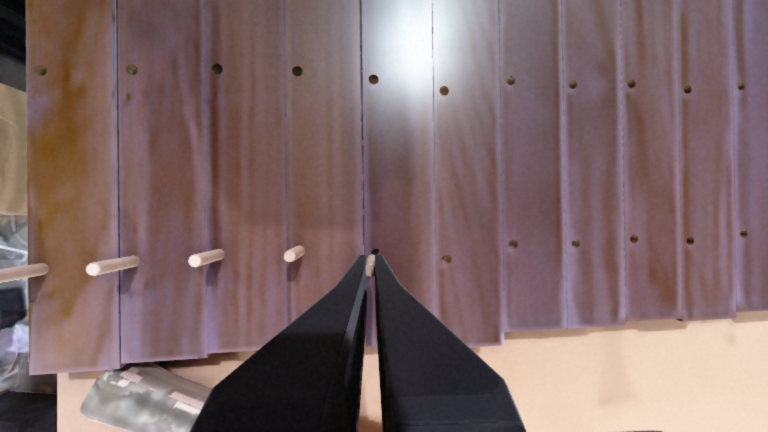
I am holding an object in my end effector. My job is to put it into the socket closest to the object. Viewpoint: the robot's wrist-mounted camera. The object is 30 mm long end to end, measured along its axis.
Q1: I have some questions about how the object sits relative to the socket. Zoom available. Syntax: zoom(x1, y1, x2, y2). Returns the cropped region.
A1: zoom(320, 210, 420, 310)
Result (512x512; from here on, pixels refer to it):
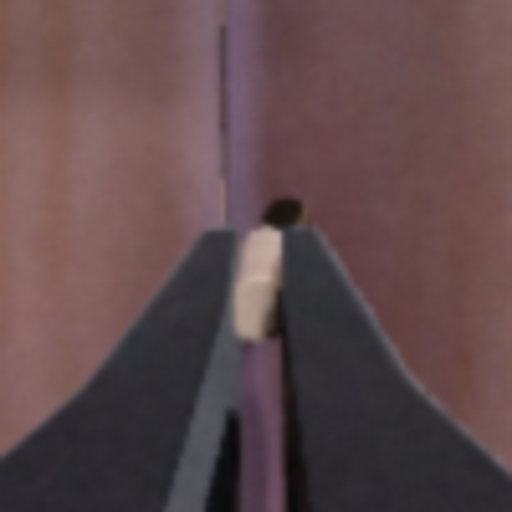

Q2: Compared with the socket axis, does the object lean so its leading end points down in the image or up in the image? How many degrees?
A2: down, 1 degree

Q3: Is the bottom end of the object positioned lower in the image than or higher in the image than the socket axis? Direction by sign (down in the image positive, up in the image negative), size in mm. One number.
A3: 2.8

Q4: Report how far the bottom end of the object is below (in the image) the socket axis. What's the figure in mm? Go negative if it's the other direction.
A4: 2.8

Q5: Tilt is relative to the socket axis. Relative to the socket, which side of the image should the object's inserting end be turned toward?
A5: Left

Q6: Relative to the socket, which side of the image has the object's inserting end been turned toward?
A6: Right

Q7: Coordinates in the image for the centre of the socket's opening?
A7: [287, 222]

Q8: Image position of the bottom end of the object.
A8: [266, 253]

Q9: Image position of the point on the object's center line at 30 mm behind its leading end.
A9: [258, 309]

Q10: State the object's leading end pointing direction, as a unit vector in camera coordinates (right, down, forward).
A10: [-0.03, 0.02, 1.00]

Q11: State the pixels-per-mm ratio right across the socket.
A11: 9.4

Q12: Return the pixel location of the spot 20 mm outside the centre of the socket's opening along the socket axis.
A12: [303, 255]

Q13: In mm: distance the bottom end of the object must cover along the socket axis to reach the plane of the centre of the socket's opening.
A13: Can't tell exactly when looking along the axis: roughly 0 to 10 mm. A look from the side would settle it.

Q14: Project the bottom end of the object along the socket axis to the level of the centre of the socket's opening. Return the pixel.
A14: [264, 249]

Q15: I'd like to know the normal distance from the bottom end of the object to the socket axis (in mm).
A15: 3.7 mm
